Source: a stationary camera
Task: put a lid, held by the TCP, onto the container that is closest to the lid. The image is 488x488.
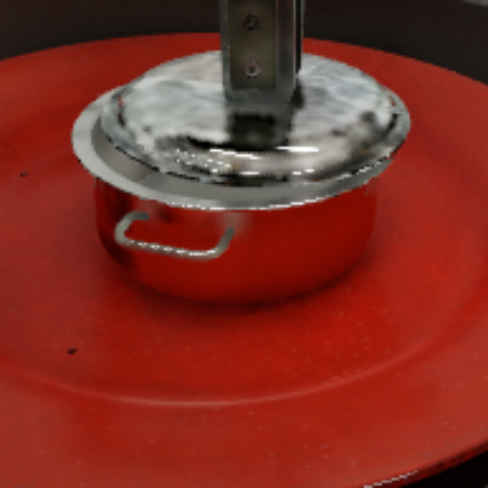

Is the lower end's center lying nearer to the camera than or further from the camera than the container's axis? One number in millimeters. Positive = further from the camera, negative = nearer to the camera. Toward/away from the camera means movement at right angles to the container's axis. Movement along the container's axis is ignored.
6
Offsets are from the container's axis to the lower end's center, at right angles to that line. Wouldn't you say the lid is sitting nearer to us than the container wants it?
No
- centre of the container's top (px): (240, 123)
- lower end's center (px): (259, 111)
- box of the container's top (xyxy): [70, 66, 399, 209]
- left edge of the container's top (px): (74, 121)
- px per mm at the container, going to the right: 3.2
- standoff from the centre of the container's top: 1 mm
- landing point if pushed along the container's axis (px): (259, 116)
